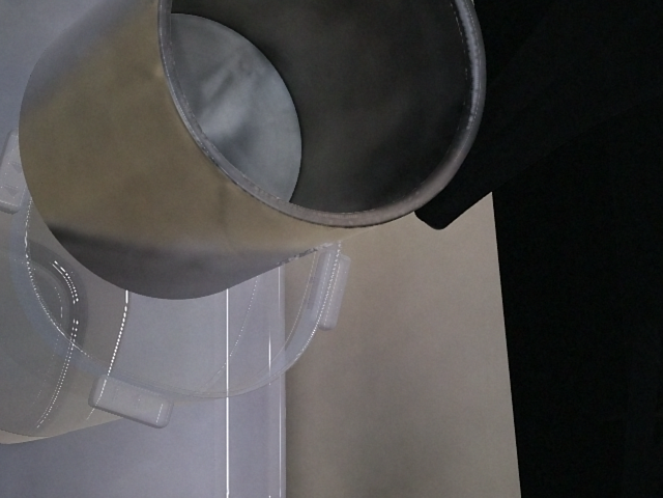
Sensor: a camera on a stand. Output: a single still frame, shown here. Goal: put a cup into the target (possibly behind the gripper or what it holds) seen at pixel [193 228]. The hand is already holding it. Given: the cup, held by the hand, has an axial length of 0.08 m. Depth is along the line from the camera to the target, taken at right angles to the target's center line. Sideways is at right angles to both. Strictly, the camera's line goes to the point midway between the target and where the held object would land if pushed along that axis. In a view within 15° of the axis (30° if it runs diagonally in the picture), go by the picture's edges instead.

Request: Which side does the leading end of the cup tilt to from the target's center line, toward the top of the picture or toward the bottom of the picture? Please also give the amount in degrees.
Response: 1° down

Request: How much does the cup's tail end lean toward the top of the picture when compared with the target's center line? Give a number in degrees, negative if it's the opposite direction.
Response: 1

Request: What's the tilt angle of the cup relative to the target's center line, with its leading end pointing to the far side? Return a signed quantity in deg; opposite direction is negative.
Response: 0

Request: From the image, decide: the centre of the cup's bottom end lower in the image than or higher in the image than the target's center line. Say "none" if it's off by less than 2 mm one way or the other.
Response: Higher

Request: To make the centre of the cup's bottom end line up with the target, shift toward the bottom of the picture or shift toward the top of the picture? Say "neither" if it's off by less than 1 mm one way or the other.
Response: Down

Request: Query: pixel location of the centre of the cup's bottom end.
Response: (166, 147)

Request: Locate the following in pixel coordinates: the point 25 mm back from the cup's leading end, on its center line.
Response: (211, 119)

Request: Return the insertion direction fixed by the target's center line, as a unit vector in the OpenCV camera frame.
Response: [-0.47, 0.18, 0.87]

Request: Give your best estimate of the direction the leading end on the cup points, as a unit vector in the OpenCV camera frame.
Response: [-0.47, 0.19, 0.86]

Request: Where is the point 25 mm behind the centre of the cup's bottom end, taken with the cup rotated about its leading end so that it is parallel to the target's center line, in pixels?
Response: (211, 121)

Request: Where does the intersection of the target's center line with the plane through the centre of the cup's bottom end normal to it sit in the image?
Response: (200, 225)

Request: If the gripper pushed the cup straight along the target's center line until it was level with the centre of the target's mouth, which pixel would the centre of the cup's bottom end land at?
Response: (160, 151)

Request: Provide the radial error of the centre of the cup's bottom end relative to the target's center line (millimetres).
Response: 19.1
